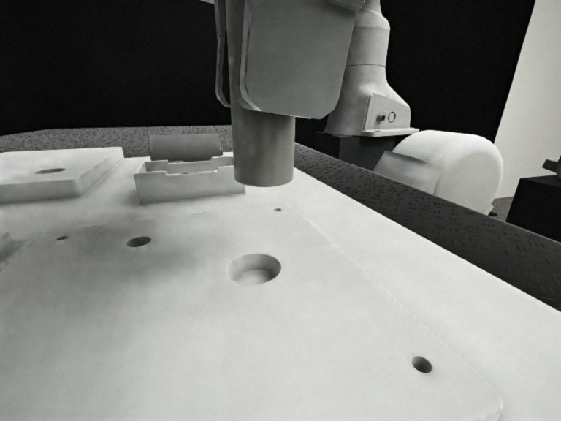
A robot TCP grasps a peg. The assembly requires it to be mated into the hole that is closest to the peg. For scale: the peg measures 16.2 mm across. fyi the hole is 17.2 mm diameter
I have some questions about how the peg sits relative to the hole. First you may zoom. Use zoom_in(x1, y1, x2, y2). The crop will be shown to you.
zoom_in(130, 70, 380, 320)
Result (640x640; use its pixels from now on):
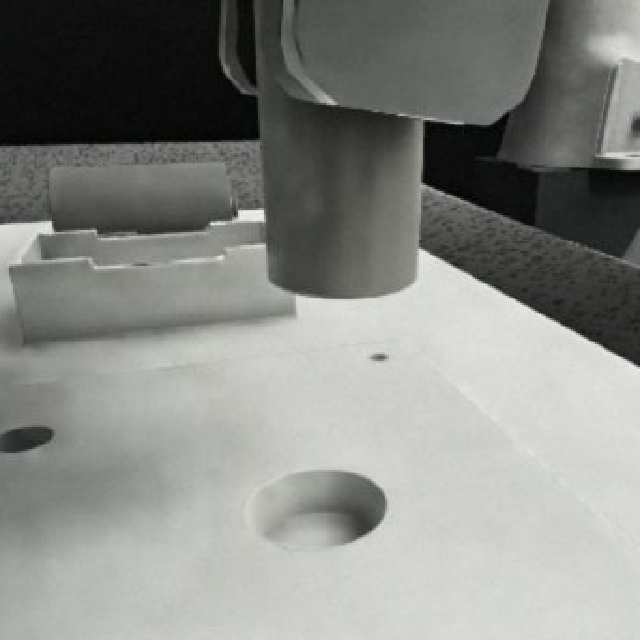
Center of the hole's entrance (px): (317, 504)
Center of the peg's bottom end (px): (343, 278)
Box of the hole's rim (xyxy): [247, 468, 385, 547]
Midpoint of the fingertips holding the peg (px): (331, 119)
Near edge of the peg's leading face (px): (346, 300)
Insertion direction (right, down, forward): [0.00, 0.93, 0.37]
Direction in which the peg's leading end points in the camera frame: [-0.02, 0.93, 0.38]
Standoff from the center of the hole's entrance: 29 mm
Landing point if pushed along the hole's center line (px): (349, 508)

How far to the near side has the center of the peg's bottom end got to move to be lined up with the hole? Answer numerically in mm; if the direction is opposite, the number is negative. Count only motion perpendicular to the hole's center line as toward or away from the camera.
-1

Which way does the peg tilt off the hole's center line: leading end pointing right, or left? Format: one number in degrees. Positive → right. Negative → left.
-1

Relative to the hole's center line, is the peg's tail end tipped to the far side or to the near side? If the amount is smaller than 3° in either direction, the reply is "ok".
ok
